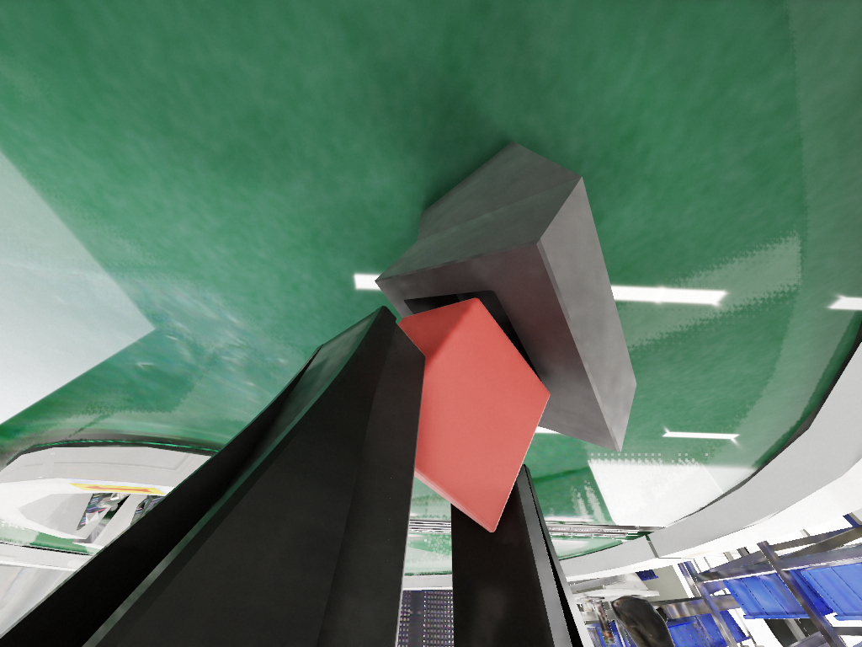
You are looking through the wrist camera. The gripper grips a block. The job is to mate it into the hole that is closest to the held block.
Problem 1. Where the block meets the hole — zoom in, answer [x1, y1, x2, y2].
[350, 230, 680, 560]
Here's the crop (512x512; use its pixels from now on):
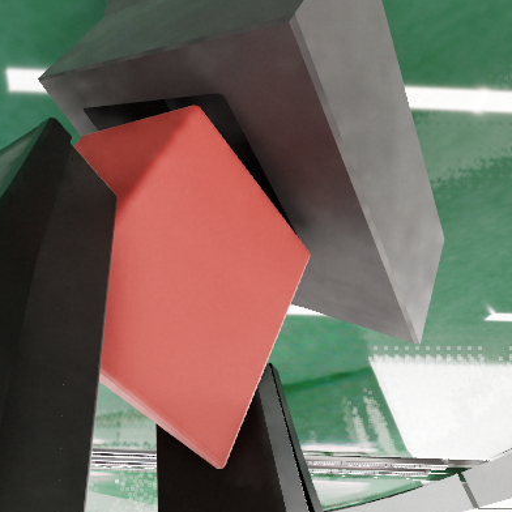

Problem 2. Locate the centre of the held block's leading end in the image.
(185, 187)

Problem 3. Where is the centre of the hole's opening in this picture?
(184, 172)

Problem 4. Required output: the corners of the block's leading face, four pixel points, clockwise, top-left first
(82, 133), (198, 101), (313, 254), (177, 237)

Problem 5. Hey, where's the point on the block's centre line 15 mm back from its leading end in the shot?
(144, 250)

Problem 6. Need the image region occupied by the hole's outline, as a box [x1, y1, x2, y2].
[81, 92, 302, 246]

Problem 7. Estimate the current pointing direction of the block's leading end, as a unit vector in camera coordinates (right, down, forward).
[0.55, -0.69, 0.47]

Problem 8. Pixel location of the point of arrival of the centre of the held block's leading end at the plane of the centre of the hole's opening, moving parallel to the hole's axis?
(194, 173)

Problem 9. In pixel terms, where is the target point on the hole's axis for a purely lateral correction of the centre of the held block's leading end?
(175, 185)

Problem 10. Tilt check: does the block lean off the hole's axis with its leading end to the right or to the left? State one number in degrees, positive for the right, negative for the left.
-0.6

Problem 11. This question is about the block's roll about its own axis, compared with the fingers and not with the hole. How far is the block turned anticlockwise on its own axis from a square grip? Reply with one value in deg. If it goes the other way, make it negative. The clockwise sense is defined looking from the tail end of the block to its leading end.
+5.2

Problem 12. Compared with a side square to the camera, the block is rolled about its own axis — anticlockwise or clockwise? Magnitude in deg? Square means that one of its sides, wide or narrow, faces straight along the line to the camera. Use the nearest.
clockwise, 33.4°

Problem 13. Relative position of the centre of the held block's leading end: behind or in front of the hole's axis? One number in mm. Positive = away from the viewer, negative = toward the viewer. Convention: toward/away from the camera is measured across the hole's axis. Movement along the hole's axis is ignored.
-2

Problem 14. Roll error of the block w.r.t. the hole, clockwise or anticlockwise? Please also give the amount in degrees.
anticlockwise, 9.1°

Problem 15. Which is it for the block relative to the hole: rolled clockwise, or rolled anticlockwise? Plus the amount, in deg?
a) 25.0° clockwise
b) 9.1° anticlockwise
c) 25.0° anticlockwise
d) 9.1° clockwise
b

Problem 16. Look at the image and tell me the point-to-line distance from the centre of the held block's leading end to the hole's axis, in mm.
2 mm
